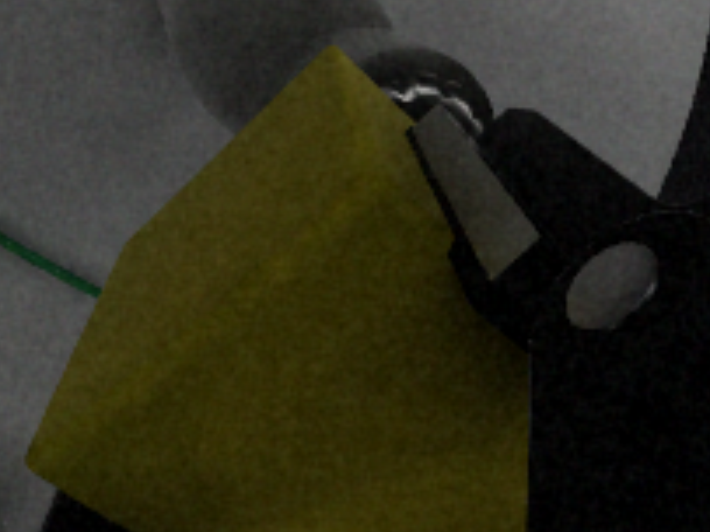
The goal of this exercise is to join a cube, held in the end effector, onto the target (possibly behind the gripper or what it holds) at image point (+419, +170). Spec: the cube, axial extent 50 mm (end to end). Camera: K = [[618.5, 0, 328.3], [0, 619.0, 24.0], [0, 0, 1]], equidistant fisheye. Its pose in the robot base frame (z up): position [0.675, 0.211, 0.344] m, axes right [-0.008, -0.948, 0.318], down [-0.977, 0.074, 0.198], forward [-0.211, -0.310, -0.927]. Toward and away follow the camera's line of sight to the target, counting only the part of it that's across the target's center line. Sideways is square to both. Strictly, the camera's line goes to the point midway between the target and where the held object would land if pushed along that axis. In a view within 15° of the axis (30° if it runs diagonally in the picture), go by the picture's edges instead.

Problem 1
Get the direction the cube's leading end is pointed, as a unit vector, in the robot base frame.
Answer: [-0.05, -0.26, -0.96]
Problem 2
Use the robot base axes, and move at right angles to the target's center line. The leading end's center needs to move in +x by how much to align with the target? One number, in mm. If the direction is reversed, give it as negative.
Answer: +6.0
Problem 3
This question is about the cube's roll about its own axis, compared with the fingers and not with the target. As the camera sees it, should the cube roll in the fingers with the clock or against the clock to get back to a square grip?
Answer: with the clock
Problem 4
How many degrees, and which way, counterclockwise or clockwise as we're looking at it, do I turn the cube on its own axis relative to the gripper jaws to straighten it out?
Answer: 1.8 degrees clockwise
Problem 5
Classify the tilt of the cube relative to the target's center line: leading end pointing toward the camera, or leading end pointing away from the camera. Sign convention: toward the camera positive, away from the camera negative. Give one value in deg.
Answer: -11.4
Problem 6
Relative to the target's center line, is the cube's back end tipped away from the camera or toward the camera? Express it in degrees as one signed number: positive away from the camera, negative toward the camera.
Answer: -11.4
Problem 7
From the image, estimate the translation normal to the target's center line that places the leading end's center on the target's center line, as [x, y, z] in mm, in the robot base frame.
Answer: [6.0, -21.2, 0.0]
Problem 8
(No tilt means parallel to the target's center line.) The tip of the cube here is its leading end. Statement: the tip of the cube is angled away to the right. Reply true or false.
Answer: true
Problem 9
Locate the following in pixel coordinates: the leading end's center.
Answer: [329, 247]
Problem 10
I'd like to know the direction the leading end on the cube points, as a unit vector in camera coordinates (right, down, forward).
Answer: [-0.06, -0.16, 0.99]
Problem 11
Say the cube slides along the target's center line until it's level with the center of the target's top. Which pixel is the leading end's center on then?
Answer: [311, 218]
